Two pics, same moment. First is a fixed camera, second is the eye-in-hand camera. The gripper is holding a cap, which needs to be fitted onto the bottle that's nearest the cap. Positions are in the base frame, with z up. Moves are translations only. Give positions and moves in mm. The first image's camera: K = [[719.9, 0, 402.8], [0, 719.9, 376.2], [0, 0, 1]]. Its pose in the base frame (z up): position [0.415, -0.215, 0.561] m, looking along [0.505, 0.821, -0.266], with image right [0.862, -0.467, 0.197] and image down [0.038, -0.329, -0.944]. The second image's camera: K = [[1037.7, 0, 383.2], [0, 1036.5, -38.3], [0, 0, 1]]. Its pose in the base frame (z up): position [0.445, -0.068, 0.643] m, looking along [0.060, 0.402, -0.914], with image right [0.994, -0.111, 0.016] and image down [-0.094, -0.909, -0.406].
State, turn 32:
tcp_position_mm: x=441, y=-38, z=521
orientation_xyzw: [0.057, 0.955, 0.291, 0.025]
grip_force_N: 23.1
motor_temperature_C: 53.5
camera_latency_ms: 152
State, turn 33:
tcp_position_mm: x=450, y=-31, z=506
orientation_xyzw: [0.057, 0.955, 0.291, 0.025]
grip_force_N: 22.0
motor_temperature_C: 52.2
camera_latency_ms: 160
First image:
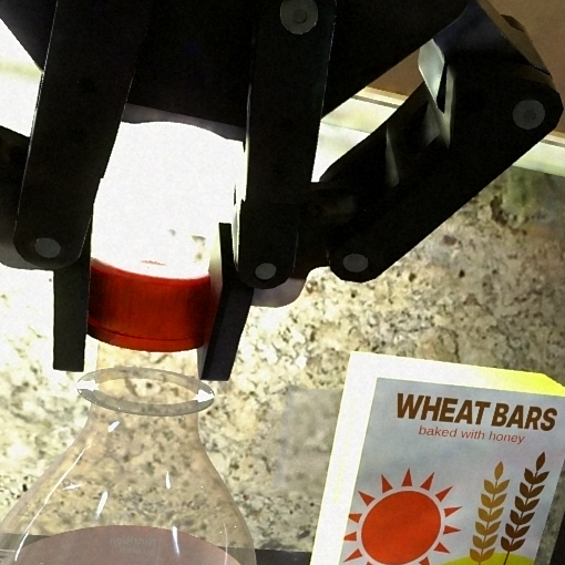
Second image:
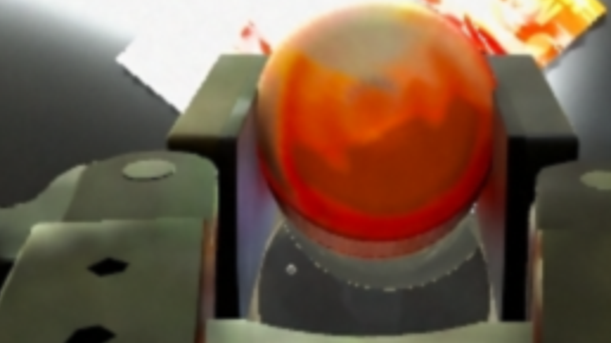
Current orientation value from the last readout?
[0.057, 0.955, 0.291, 0.025]
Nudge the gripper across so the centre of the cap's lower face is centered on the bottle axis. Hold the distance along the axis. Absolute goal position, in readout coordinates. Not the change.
x=452, y=-31, z=506
